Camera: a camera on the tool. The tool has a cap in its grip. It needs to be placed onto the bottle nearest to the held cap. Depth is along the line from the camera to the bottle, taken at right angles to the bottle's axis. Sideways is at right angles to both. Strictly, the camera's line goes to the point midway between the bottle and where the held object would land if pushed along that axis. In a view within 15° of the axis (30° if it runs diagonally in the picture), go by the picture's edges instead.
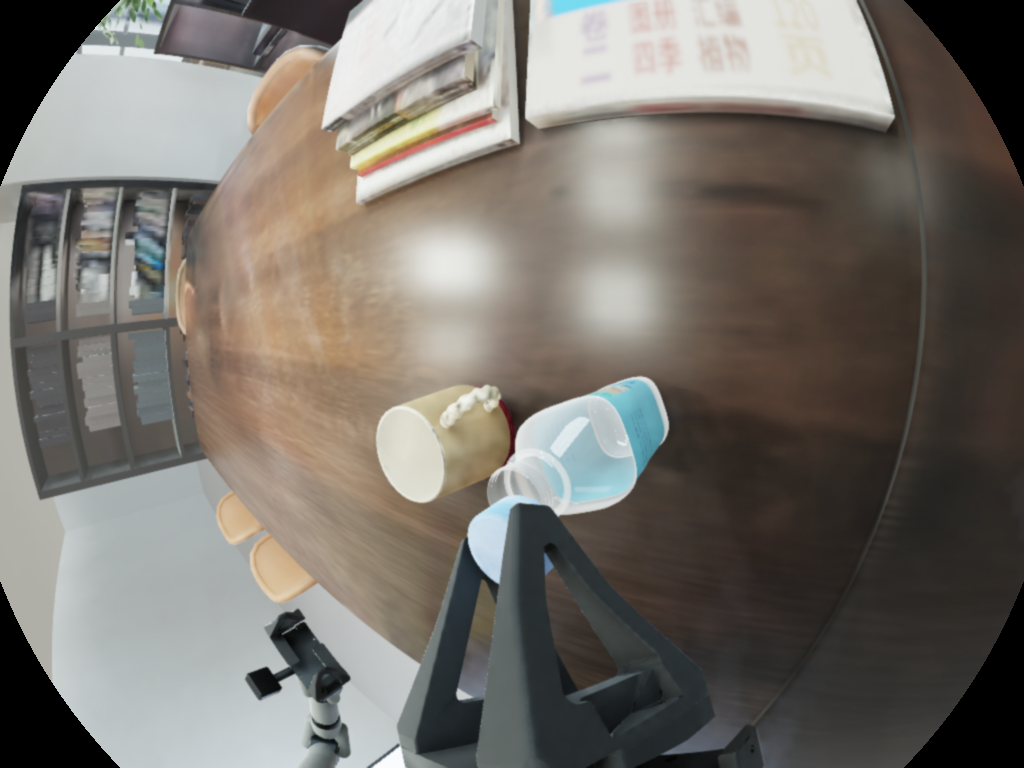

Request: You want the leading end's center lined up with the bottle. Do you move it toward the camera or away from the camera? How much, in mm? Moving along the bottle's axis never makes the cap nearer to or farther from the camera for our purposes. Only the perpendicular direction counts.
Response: away, 3.5 mm
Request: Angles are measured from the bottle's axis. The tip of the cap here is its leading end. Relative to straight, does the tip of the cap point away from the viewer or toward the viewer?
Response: toward
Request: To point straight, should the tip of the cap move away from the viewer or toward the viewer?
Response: away
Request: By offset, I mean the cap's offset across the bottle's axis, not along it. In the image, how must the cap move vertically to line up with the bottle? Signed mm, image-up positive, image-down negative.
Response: +12.7 mm
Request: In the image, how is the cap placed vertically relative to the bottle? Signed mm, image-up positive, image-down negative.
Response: -12.7 mm
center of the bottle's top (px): (514, 500)
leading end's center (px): (527, 533)
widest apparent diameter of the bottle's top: 69 px
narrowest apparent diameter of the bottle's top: 52 px
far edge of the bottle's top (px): (495, 515)
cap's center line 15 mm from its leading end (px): (501, 553)
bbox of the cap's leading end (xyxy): [493, 494, 564, 568]
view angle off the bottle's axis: 42.1°
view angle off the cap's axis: 47.1°
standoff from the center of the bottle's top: 9.2 mm
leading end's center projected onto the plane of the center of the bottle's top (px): (540, 522)
